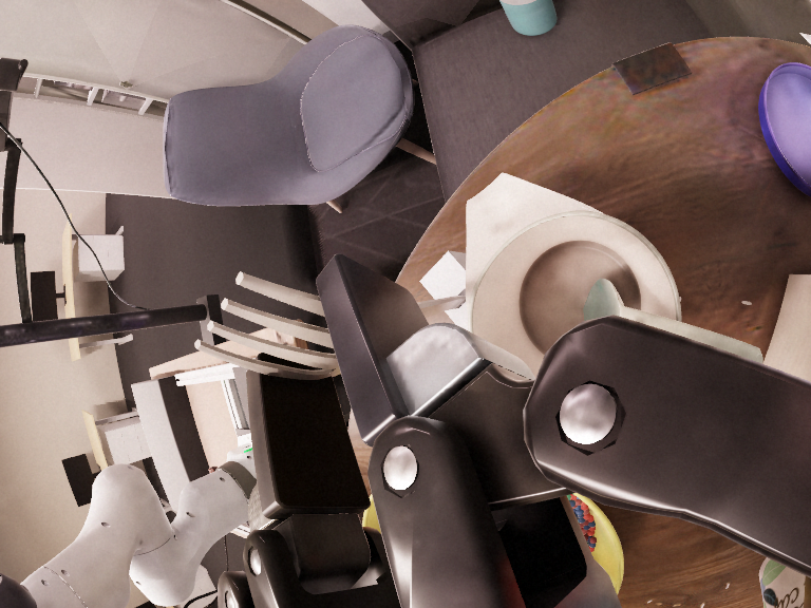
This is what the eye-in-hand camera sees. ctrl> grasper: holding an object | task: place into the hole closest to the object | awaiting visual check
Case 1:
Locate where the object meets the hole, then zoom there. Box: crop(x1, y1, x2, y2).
crop(400, 250, 510, 360)
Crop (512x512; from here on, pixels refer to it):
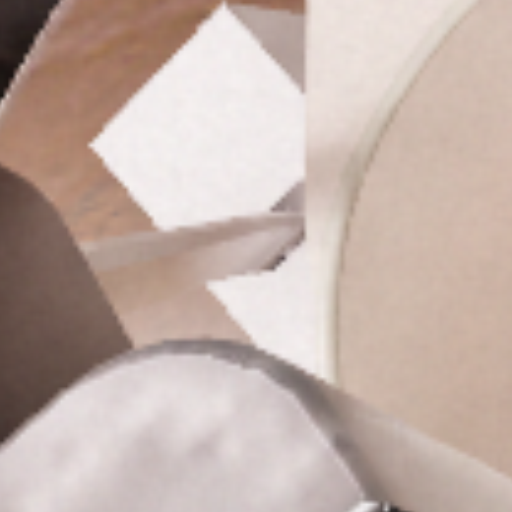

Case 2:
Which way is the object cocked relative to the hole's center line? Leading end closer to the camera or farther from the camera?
farther

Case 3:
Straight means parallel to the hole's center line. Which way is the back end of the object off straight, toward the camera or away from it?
Toward the camera, by 8°.

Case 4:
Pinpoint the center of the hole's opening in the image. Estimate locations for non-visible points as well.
(285, 226)

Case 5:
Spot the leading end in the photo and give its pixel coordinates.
(278, 243)

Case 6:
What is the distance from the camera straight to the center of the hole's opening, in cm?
20.6 cm

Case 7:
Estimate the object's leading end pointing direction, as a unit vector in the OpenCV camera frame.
[0.37, -0.07, 0.93]

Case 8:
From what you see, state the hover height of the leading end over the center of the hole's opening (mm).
3.1

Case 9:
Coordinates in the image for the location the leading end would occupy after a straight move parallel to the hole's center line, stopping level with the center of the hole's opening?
(287, 241)

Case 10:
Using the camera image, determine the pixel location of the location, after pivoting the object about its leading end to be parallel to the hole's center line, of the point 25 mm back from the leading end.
(196, 260)
